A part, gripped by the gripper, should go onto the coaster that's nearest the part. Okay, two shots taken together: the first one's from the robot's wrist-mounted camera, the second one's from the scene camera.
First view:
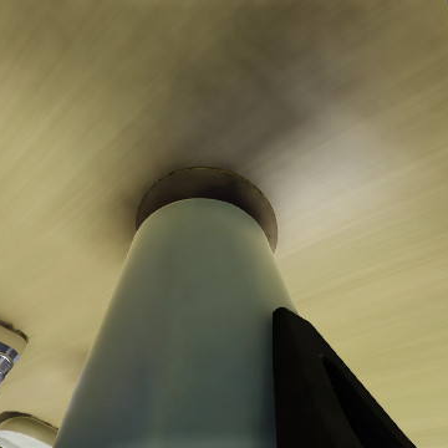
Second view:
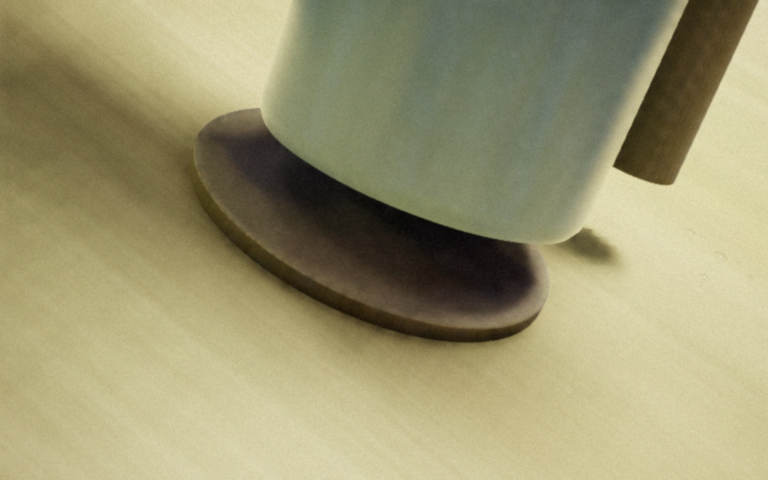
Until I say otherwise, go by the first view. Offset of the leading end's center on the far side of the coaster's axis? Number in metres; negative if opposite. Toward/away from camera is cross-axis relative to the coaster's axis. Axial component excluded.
0.0053
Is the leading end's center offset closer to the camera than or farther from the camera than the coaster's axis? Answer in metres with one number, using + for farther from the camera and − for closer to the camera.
0.0053
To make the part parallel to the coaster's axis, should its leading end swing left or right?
Right
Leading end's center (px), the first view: [200, 257]
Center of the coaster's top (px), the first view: [204, 237]
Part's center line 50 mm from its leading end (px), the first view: [201, 330]
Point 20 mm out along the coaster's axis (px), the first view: [200, 257]
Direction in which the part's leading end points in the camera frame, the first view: [-0.04, -0.52, 0.85]
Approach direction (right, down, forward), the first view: [0.11, -0.51, 0.85]
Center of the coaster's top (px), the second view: [377, 207]
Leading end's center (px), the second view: [420, 166]
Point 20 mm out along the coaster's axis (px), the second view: [411, 134]
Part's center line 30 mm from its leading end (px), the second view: [468, 45]
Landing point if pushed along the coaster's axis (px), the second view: [398, 213]
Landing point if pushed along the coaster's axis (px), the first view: [203, 244]
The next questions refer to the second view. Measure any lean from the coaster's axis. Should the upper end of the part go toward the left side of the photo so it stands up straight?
No
